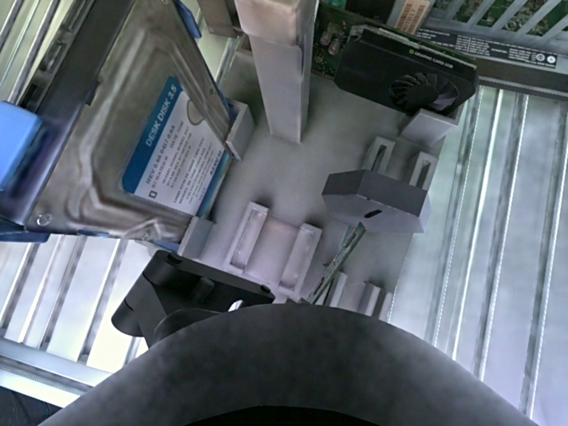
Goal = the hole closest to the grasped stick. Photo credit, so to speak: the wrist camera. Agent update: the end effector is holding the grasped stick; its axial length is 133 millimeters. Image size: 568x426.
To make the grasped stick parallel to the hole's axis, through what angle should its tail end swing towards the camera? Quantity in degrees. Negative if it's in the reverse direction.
14
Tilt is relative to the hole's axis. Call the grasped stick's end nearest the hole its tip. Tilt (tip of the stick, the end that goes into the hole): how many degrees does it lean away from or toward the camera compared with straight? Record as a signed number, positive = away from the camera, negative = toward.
-14°
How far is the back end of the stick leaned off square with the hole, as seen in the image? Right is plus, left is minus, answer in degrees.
-15°
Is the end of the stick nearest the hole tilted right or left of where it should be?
right
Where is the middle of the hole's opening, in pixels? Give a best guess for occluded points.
(371, 214)
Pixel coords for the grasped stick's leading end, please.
(362, 225)
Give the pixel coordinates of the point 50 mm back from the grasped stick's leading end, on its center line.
(317, 290)
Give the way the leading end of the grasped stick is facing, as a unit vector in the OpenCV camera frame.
[0.52, -0.84, -0.19]
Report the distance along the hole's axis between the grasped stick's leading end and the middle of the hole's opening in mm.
8.0 mm
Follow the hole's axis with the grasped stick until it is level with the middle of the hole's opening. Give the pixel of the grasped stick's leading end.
(367, 212)
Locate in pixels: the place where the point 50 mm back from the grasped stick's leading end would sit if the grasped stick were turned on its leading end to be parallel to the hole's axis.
(334, 305)
